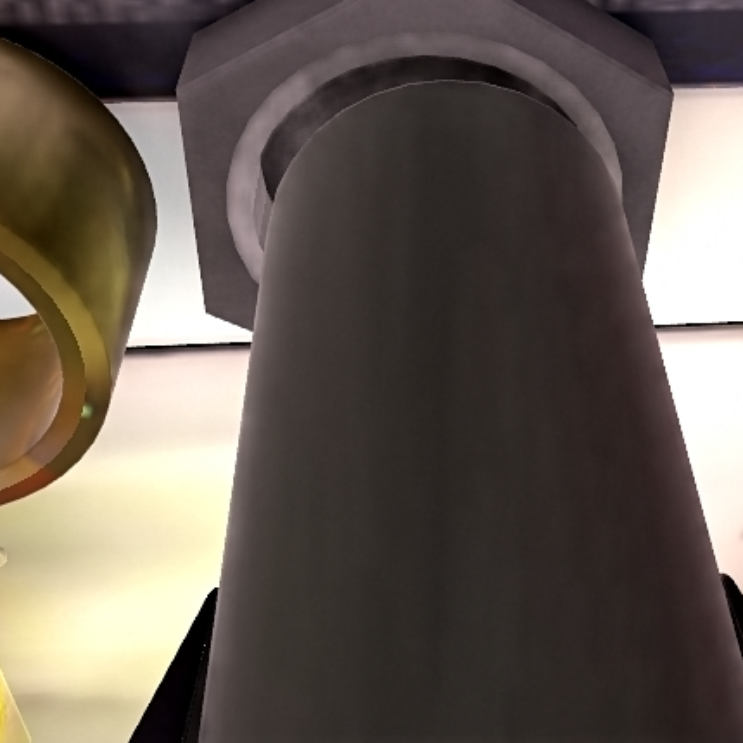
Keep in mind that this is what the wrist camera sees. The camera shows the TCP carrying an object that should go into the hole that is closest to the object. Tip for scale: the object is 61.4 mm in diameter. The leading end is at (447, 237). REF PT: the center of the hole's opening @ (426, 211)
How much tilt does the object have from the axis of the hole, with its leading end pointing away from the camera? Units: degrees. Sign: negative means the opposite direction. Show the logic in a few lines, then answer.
If it were straight, the object would be seen about 36° from end-on
It's seen about 32° from end-on
Its rear end leans 36 - 32 = 4° towards the camera, so its leading end points away from the camera
So: 4
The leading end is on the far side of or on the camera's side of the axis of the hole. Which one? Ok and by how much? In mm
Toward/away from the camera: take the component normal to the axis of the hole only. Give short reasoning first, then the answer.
Leading end at (447, 237), hole at (426, 211)
Gap along the axis ≈ 7.2 mm
Pushed straight in, it lands at (445, 214)
Its miss has a component of 3.4 px away from the camera
Scale that way ≈ 4.52 px/mm
Offset = 3.4 / 4.52 = 0.8 mm
So: 0.8 mm to the far side
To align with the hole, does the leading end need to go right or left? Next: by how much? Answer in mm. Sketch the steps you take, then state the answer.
Leading end at (447, 237), hole at (426, 211)
Gap along the axis ≈ 7.2 mm
Pushed straight in, it lands at (445, 214)
Its miss has a component of 18.7 px right
Scale that way ≈ 5.53 px/mm
Offset = 18.7 / 5.53 = 3.4 mm
So: 3.4 mm left
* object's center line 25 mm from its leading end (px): (452, 321)
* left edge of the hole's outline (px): (252, 221)
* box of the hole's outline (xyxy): [251, 56, 598, 340]
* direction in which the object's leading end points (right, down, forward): [-0.06, -0.53, 0.85]
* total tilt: 5°
